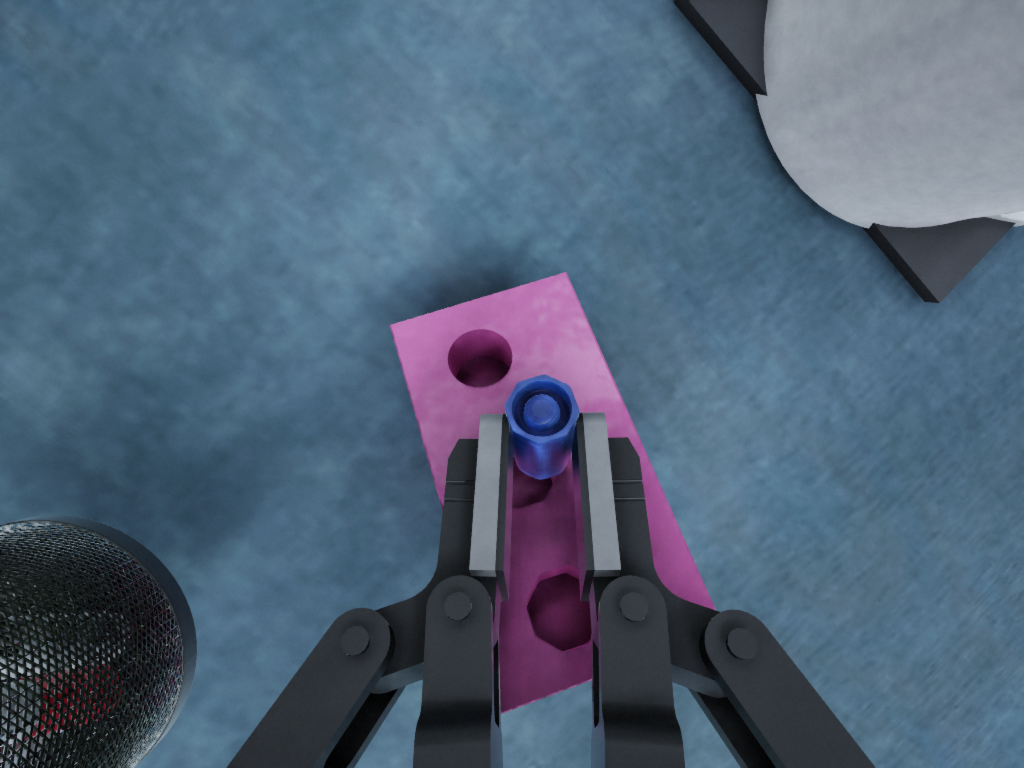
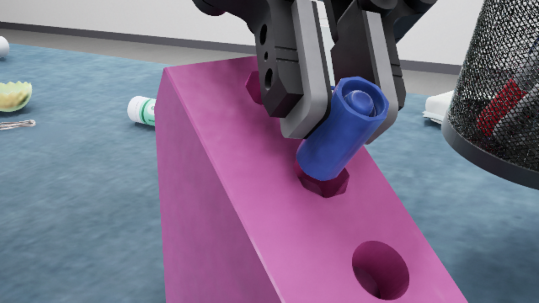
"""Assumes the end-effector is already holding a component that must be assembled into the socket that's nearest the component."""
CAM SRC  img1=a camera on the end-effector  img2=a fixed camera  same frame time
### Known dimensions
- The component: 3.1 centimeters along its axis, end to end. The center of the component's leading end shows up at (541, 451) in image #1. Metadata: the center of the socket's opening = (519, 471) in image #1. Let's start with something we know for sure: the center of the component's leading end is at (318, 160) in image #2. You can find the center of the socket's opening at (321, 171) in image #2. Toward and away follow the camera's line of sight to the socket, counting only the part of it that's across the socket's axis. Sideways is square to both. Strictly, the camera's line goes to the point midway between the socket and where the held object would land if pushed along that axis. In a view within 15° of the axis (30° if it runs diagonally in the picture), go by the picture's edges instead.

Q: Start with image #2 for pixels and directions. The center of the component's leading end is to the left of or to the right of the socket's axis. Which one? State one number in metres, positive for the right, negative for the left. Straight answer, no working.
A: -0.0030
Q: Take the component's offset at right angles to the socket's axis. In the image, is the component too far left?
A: Yes
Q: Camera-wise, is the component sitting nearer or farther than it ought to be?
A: nearer
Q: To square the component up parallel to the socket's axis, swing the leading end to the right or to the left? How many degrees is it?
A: right, 1°
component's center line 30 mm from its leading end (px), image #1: (541, 409)
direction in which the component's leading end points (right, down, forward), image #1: [0.05, 0.41, 0.91]
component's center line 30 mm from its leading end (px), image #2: (361, 100)
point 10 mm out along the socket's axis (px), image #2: (333, 154)
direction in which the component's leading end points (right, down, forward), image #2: [-0.33, 0.57, 0.75]
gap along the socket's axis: 0.0098 m
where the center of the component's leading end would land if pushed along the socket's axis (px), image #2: (306, 177)
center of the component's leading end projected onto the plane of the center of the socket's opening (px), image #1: (541, 462)
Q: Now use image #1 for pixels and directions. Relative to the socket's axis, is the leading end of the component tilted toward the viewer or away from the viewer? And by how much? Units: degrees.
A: toward, 1°
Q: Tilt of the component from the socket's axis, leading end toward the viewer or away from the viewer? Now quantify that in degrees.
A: toward, 1°
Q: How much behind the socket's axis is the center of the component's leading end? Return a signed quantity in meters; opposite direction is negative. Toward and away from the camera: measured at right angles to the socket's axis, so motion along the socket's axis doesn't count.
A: 0.0026
